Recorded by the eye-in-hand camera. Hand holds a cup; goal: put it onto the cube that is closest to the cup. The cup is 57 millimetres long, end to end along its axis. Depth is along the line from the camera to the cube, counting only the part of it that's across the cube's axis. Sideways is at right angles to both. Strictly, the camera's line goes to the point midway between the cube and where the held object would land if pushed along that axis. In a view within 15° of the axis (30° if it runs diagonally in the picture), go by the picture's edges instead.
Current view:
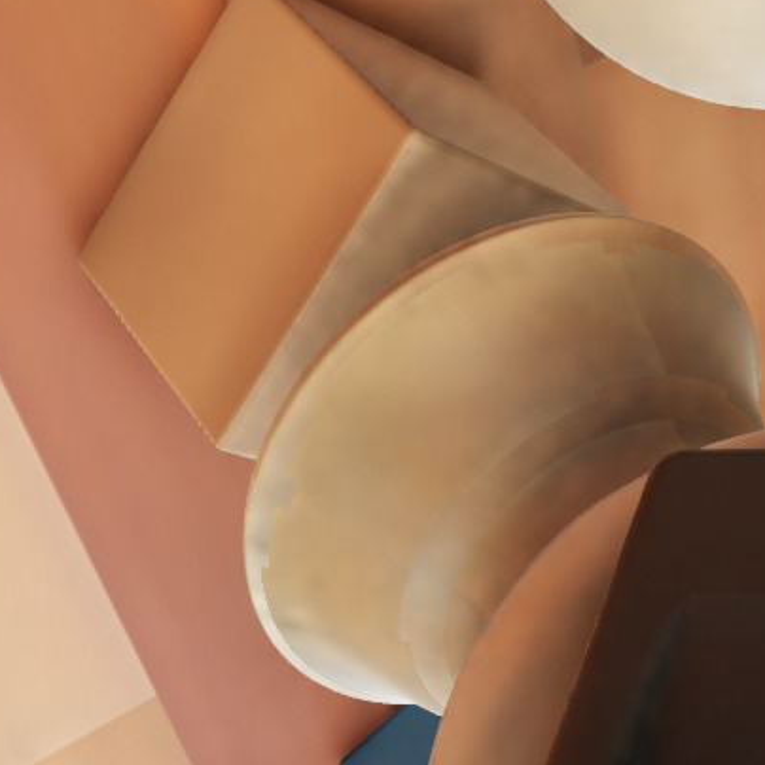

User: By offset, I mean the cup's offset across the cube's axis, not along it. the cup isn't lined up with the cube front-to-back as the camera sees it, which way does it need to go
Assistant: back, away from the camera
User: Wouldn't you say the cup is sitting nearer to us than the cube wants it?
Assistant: Yes
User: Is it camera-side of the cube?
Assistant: Yes.
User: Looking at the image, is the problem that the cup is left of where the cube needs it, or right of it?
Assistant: It's left of it.
